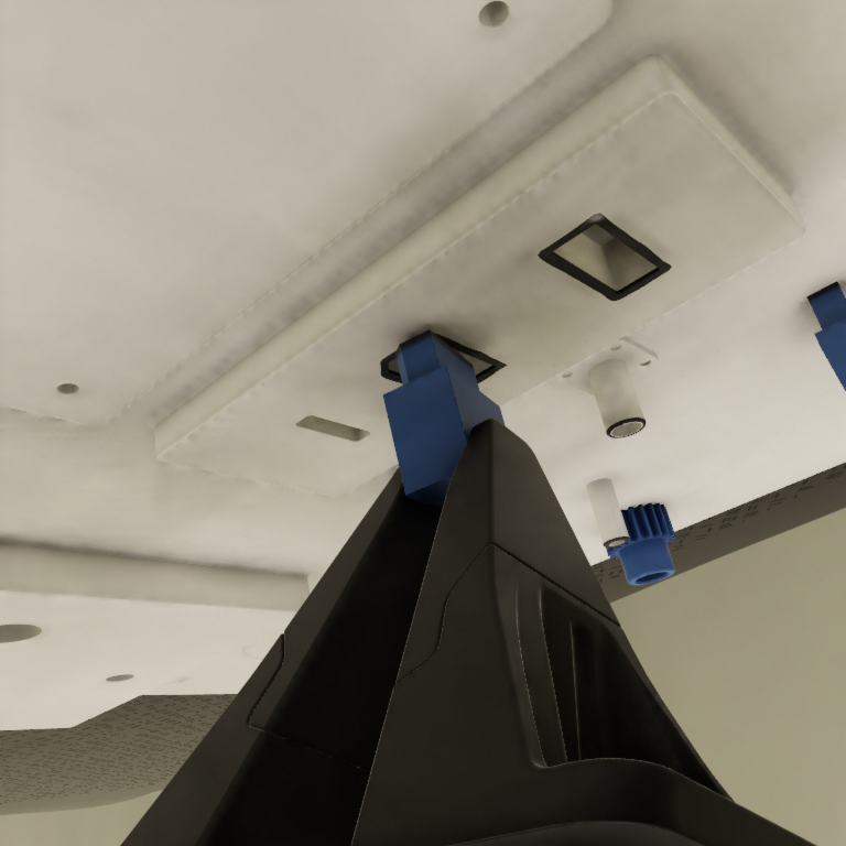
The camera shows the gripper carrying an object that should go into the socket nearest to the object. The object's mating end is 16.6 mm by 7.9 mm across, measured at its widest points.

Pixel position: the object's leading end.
x=432, y=357
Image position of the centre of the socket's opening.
x=439, y=367
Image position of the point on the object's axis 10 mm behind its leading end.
x=445, y=407
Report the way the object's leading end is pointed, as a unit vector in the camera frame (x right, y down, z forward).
[-0.22, -0.87, 0.44]
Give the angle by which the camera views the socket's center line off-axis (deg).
61.2
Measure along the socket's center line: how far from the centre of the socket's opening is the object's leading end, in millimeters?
2 mm
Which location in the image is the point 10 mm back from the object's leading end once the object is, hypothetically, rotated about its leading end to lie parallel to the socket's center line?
x=444, y=407
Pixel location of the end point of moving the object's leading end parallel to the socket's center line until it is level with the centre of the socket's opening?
x=430, y=347
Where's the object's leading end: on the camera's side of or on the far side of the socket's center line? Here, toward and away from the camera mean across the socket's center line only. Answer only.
camera's side
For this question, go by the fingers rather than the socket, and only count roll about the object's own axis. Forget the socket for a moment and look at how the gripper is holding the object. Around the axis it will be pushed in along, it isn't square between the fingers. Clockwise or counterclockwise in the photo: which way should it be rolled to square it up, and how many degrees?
counterclockwise, 13.1 degrees
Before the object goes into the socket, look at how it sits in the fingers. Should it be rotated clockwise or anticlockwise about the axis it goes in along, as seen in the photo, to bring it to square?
It should be rotated anticlockwise.
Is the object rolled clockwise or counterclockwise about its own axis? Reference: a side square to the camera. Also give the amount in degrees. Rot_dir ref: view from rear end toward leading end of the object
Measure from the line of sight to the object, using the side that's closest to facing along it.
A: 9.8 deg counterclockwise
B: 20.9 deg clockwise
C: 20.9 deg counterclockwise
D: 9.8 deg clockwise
C
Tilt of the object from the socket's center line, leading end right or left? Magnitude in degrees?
1.4 deg left
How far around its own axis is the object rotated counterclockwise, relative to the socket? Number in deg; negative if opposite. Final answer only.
-13.7
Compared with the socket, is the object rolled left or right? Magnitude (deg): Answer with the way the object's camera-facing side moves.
13.7 deg right
